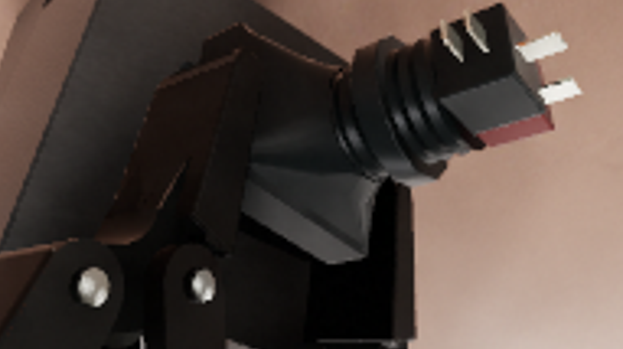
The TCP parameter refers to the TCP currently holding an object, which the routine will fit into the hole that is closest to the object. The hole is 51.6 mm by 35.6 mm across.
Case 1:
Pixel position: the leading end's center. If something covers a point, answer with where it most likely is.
(267,155)

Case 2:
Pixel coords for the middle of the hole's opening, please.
(248,162)

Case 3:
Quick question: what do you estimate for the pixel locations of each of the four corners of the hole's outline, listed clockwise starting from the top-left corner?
(182,58), (329,143), (311,264), (144,187)

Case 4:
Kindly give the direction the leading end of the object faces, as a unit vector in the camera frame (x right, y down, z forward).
[-0.75, 0.32, 0.58]

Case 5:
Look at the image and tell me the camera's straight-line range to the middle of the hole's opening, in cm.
16.7 cm

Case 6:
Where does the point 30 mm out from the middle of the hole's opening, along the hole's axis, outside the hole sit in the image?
(331,132)

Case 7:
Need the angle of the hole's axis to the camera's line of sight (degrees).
40

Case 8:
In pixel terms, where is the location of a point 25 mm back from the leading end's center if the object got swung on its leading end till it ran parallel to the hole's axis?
(347,126)

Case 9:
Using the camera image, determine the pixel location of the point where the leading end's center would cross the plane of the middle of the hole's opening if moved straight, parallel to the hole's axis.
(222,172)

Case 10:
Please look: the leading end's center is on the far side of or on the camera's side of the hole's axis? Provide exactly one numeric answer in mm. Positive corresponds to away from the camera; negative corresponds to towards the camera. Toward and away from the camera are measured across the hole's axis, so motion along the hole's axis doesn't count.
-9.0

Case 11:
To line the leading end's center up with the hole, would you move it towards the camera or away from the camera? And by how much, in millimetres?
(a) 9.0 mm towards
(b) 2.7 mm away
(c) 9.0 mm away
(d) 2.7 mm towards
c

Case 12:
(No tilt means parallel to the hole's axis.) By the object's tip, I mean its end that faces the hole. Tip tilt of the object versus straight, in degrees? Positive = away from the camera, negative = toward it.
-14°

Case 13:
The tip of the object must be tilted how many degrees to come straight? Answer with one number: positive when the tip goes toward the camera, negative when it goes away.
-14°
